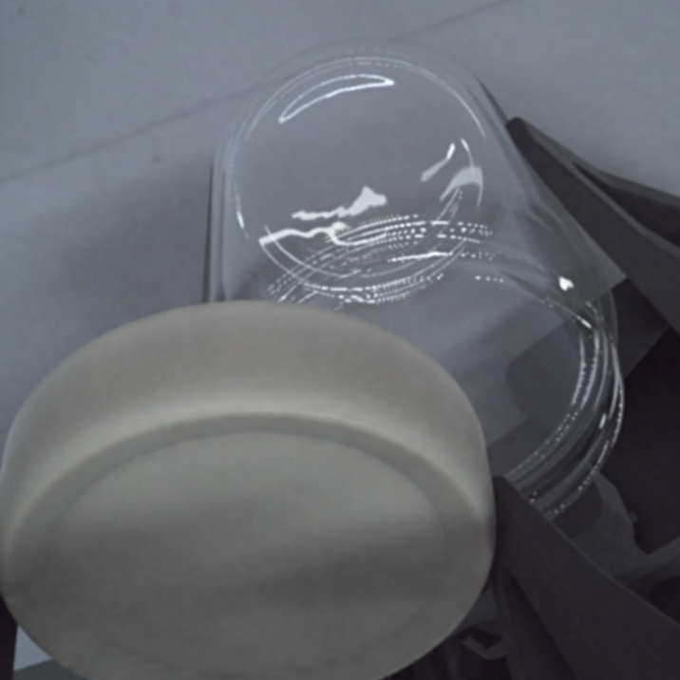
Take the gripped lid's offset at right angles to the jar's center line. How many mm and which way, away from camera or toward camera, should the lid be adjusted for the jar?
2.1 mm toward the camera.
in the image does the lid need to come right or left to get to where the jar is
right
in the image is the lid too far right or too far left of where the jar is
too far left
